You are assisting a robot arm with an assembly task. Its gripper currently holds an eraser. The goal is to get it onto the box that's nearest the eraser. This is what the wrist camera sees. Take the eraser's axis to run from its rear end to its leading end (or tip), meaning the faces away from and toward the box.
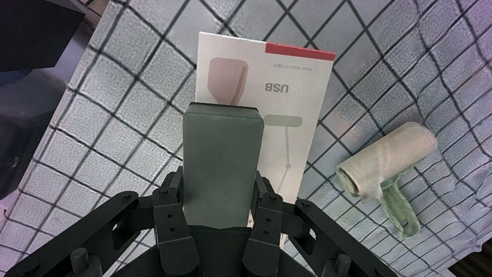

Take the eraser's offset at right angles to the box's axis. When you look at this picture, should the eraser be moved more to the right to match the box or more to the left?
right

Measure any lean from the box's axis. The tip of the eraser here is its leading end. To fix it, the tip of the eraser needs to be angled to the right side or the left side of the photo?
It needs to be angled to the left side.

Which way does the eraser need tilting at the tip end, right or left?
Left

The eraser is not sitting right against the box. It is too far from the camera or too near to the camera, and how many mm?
Too near to the camera, by 13.7 mm.

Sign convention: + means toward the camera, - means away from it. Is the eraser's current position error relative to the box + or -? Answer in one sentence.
The error is +.

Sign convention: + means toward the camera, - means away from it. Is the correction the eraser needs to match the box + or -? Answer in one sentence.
The correction is -.
